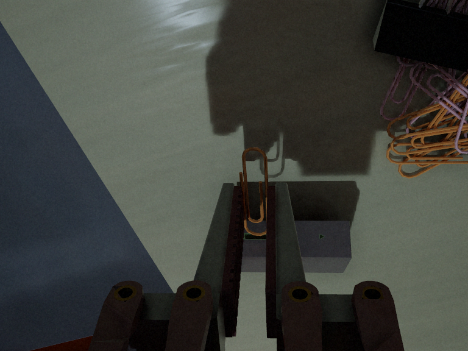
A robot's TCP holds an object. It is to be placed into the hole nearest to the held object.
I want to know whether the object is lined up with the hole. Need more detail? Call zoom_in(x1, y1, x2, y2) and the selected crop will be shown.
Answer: zoom_in(210, 160, 310, 260)
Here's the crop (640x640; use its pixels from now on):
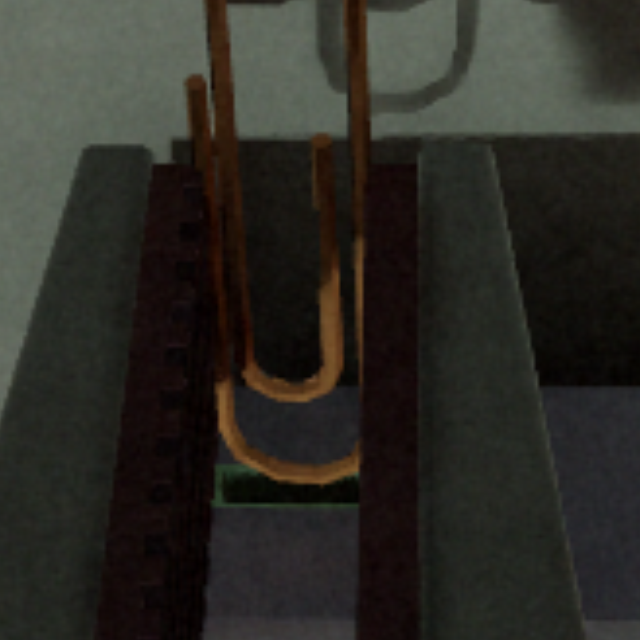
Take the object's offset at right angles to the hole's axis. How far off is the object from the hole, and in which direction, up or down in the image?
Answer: 1 mm down
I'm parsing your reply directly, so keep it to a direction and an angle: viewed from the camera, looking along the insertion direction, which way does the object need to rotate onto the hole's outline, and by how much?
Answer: counterclockwise 6°
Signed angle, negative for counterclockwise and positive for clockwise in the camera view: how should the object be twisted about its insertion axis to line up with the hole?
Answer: -6°
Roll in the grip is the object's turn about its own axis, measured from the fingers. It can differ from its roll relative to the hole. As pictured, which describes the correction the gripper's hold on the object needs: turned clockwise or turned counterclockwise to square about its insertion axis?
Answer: It needs to be turned counterclockwise.
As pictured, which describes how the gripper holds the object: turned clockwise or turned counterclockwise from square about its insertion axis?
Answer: It's held turned clockwise from square.
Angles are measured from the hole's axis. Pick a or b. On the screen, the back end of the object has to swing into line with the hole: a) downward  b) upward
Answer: a
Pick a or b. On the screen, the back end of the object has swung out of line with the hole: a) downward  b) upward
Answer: b
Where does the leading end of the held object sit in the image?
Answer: (301,478)
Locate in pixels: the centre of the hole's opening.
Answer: (310,486)
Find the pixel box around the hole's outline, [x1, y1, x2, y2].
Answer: [219, 468, 400, 504]
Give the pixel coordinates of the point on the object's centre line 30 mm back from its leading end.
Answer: (280,144)
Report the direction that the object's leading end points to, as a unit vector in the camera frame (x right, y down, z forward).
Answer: [0.07, 0.71, 0.70]
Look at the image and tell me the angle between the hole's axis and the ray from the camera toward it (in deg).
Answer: 15°
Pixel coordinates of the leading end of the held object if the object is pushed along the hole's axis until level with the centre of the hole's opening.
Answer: (304,499)
